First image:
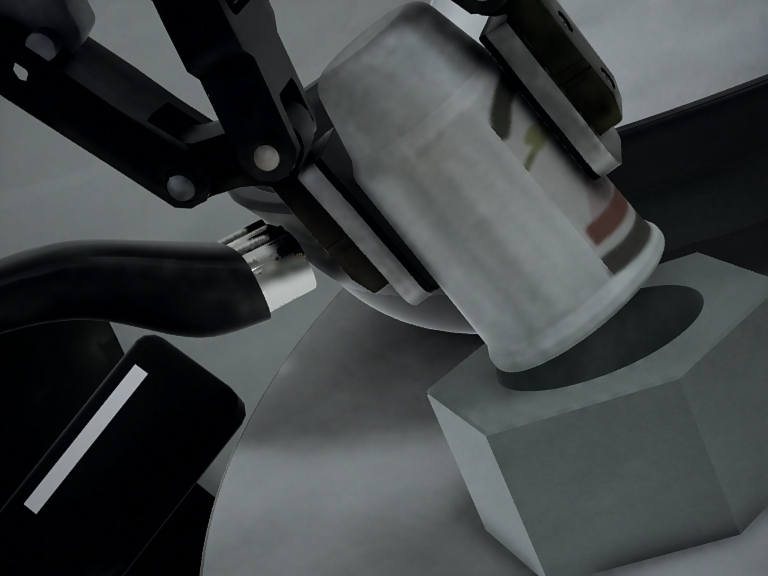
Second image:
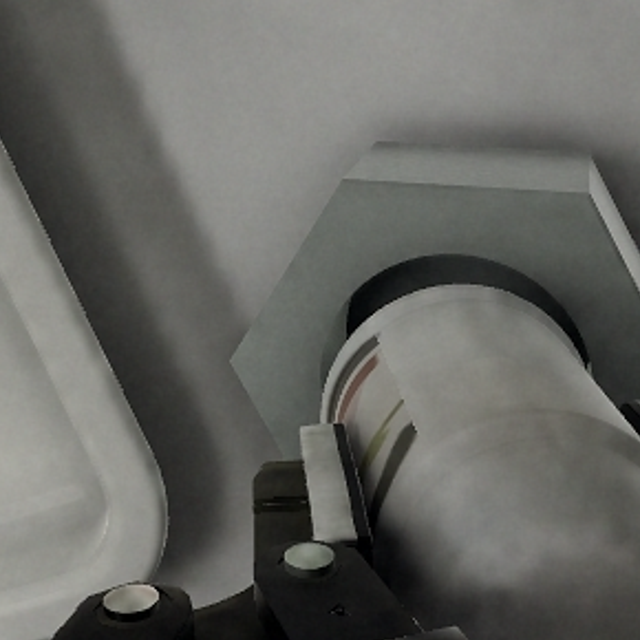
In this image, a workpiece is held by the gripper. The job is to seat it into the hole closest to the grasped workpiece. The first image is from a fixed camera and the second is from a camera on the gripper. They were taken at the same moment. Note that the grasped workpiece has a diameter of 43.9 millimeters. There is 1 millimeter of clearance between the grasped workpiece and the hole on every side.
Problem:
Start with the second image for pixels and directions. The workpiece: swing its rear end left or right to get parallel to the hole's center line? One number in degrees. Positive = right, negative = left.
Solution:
-15.3

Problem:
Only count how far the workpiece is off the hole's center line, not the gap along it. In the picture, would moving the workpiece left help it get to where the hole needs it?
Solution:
Yes

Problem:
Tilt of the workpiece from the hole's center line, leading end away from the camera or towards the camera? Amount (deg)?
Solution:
6.4° away

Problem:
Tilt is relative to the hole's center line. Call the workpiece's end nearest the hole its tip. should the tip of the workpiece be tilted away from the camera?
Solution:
no

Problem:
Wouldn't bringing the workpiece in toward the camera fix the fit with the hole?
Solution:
Yes
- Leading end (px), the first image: (581, 303)
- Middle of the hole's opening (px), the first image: (598, 336)
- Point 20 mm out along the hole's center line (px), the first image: (563, 250)
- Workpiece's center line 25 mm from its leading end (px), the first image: (506, 212)
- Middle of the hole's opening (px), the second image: (452, 384)
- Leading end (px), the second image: (454, 412)
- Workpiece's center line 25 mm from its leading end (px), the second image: (486, 475)
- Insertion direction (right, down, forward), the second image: [0.24, -0.28, 0.93]
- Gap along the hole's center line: 8 mm
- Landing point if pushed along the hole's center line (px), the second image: (458, 394)
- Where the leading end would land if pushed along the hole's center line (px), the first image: (594, 334)

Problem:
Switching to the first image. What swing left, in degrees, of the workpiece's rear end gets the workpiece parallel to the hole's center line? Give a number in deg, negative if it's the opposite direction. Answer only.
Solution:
-16.5

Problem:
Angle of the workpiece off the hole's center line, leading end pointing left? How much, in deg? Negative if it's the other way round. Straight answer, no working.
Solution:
-16.5
